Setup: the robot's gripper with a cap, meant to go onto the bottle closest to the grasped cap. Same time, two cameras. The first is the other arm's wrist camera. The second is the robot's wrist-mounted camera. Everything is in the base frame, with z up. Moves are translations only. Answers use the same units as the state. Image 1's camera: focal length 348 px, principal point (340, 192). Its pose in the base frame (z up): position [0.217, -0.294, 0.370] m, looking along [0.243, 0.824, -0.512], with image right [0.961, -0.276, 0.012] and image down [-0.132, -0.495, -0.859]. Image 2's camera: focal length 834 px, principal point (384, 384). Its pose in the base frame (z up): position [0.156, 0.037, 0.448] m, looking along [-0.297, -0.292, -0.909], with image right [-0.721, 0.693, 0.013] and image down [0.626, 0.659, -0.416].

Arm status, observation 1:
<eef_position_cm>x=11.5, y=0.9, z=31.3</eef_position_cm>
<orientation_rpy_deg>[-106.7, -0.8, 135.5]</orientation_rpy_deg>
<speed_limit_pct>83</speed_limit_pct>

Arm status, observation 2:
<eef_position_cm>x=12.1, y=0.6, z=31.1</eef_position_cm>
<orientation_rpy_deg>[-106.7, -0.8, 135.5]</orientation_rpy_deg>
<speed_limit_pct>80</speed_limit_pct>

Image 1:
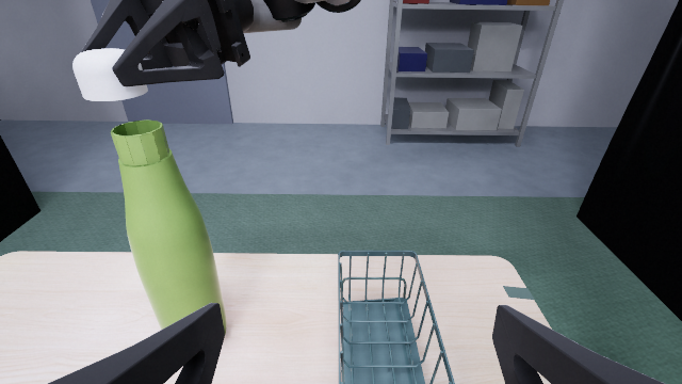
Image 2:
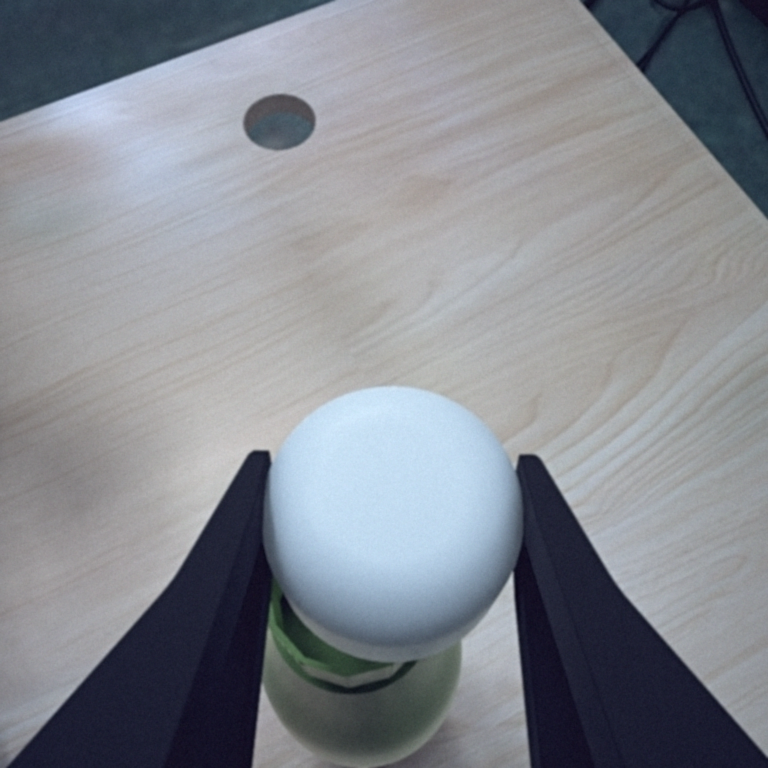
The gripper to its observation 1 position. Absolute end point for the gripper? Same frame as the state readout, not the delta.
x=11.5, y=0.9, z=31.3
